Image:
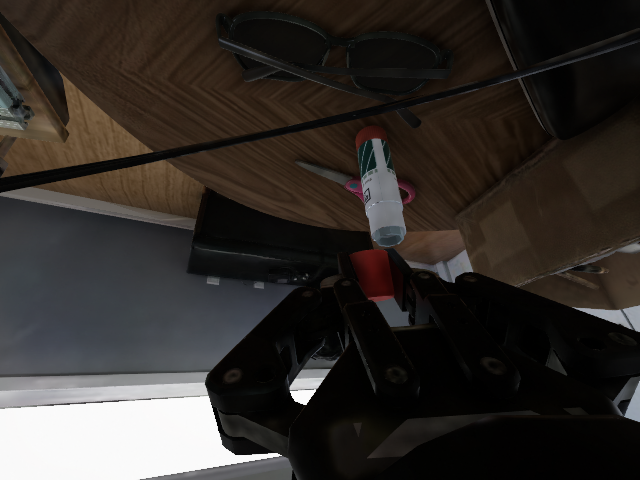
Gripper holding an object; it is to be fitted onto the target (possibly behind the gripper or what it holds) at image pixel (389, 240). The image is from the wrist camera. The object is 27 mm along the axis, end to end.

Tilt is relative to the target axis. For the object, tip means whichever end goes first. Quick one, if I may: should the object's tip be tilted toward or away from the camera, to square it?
Away

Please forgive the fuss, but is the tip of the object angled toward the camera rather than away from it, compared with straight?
Yes

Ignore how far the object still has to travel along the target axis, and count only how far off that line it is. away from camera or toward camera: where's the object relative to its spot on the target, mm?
toward camera, 14 mm

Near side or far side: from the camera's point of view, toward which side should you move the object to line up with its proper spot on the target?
Far side

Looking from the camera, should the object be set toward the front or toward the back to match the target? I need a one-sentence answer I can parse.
It should be set toward the back.

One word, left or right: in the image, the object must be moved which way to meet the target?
right

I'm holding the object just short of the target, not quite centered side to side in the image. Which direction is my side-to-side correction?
Rightward.

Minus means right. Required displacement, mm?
-16 mm
